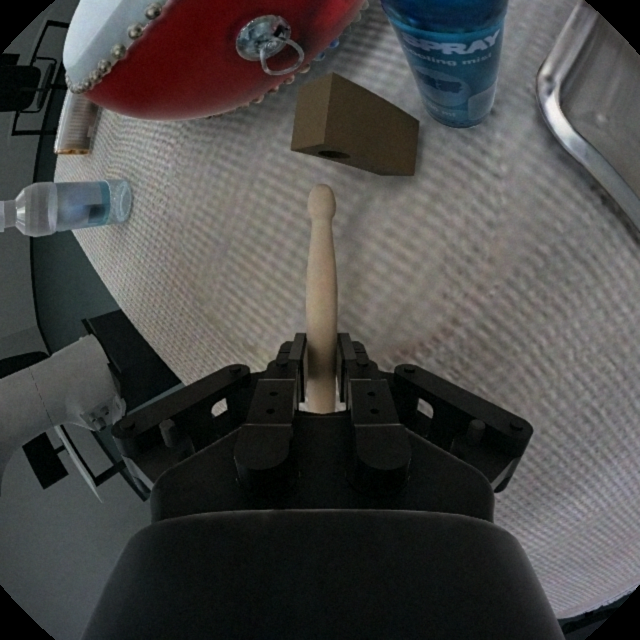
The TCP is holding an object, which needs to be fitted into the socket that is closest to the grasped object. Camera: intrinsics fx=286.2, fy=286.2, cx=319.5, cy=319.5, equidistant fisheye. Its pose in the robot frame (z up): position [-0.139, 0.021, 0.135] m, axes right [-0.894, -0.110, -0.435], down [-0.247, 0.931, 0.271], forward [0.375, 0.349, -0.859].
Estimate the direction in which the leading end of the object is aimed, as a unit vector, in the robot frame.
[0.13, -0.99, -0.01]

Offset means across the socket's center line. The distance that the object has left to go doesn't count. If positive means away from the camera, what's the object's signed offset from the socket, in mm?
+8.2 mm

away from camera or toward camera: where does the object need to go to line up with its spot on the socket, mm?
toward camera, 8.2 mm

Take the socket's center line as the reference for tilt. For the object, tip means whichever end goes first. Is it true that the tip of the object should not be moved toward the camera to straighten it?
No

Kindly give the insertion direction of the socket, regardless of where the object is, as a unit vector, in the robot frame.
[0.00, -1.00, 0.00]

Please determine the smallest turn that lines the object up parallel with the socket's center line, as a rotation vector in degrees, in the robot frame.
[-1, 0, -8]

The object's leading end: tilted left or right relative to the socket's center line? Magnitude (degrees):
Left, 6.5°

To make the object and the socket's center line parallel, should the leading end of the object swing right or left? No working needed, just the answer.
Right

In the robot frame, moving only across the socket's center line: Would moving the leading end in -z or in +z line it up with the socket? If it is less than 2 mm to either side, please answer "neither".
+z
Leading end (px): (321,184)
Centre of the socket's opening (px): (334,154)
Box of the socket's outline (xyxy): [317, 150, 350, 158]
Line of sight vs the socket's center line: 77.3°
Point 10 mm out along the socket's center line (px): (331,175)
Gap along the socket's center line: 13.3 mm
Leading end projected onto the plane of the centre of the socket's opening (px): (324,157)
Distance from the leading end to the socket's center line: 9.1 mm
